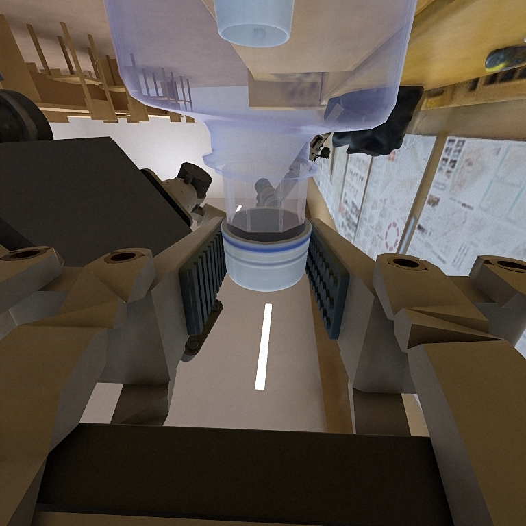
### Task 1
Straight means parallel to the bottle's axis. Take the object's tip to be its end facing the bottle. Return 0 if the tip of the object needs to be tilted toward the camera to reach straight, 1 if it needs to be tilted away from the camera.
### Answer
1

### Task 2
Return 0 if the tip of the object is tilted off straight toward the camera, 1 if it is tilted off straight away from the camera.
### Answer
0

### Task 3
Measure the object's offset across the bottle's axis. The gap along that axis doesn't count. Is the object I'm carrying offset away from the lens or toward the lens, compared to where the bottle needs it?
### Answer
It's offset away from the lens.

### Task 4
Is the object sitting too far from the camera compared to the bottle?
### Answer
Yes
